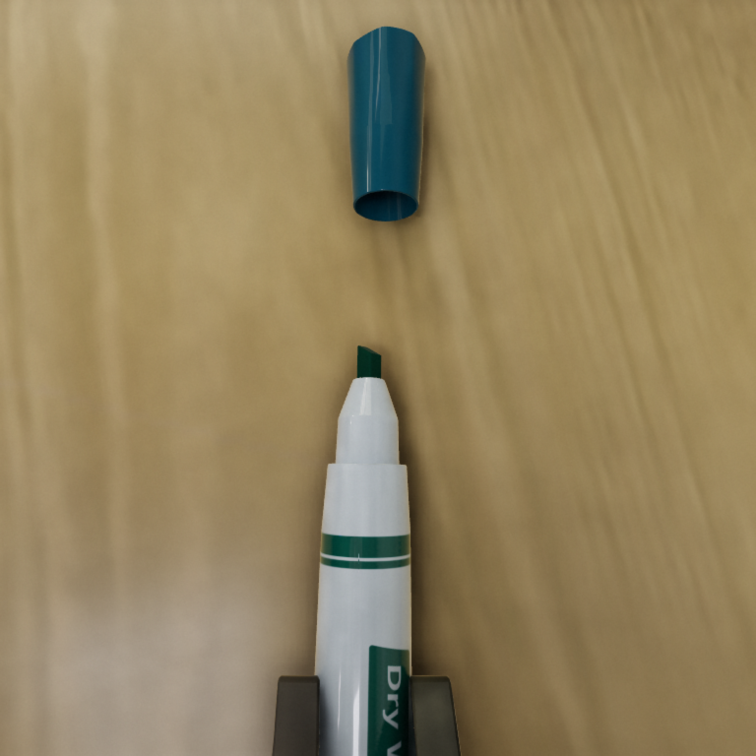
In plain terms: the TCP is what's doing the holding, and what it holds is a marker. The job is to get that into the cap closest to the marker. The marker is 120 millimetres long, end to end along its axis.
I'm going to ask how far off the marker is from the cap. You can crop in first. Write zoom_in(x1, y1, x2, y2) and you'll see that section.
zoom_in(270, 170, 670, 570)
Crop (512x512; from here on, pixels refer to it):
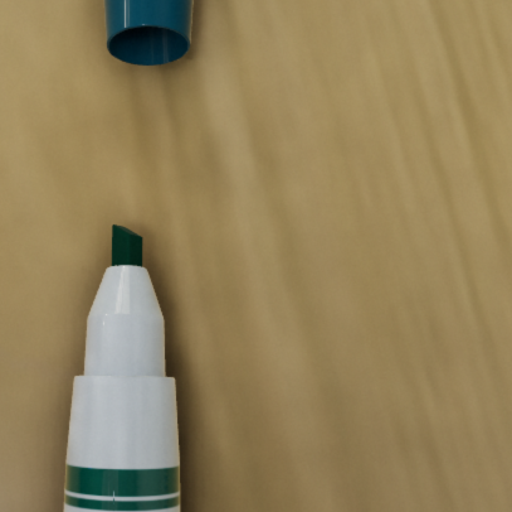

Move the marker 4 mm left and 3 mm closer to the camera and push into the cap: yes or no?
No. That move goes the wrong way. Shift the marker 4 mm right and 3 mm closer to the camera. Then push it straight in.

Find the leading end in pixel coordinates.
[124, 223]

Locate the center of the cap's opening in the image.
[148, 46]

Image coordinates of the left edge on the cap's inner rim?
[108, 46]

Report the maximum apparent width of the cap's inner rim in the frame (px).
79

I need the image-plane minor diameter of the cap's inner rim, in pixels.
38

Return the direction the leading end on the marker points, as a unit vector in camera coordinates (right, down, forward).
[0.02, -0.98, 0.19]

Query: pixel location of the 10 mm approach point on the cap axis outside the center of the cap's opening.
[148, 104]

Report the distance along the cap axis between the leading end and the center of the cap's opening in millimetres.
29 mm

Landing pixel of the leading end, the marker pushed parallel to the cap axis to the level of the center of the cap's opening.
[125, 56]
